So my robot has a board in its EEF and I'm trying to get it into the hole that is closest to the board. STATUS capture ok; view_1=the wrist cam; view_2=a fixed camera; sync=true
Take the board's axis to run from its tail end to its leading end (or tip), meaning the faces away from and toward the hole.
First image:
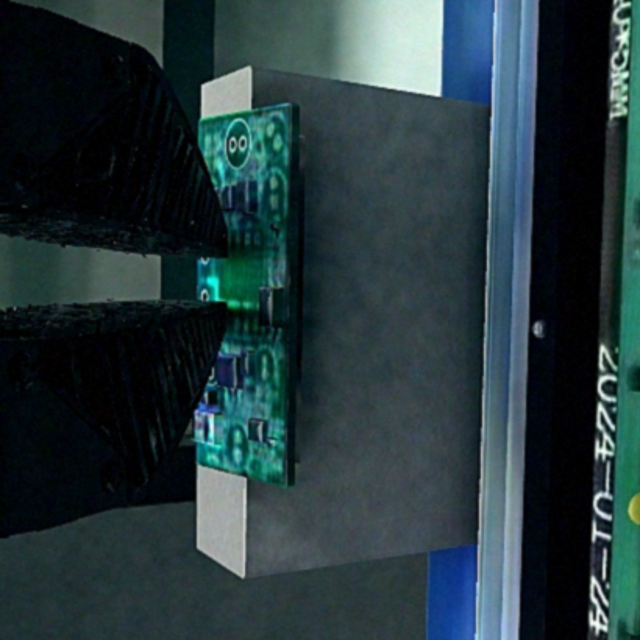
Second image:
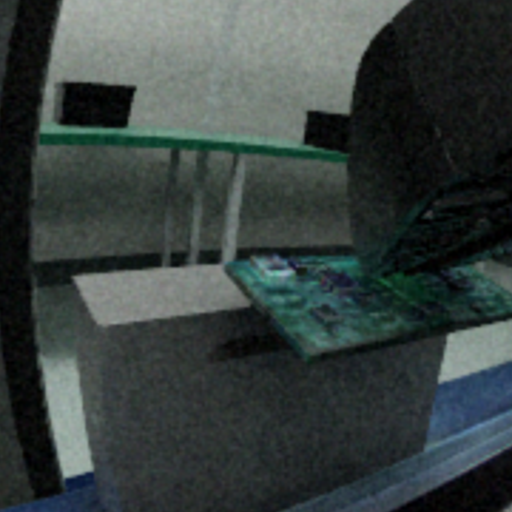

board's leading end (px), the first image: (196, 293)
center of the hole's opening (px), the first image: (291, 300)
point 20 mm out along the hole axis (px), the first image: (333, 303)
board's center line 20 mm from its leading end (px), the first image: (252, 295)
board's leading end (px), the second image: (354, 254)
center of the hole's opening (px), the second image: (334, 331)
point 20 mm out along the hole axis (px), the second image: (389, 365)
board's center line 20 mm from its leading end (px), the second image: (410, 296)
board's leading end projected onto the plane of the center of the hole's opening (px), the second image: (349, 252)
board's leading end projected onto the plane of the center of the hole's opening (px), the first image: (193, 293)
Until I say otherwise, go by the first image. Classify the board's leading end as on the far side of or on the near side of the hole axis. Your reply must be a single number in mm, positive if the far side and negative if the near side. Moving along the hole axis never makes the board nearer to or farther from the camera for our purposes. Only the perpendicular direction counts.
-19.7
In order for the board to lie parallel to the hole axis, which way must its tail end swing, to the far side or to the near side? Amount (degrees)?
near side, 9.8°
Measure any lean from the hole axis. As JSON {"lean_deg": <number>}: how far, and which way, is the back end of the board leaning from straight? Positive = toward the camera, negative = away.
{"lean_deg": -9.8}
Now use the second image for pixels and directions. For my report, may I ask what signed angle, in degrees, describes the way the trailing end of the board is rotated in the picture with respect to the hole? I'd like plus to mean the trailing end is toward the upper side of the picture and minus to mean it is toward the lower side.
-8.7°
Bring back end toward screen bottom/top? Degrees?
Toward screen top, 8.7°
